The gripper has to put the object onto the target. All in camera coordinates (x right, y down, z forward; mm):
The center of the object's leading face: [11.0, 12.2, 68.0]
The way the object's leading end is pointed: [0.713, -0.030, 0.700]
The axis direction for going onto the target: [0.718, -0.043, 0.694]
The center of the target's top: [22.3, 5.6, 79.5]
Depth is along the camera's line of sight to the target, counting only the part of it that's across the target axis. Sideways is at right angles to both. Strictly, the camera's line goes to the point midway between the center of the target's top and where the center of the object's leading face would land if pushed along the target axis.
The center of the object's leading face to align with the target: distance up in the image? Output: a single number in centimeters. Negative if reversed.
0.6
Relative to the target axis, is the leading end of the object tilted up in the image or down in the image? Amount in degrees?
down, 1°
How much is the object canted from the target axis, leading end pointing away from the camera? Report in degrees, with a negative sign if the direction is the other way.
1
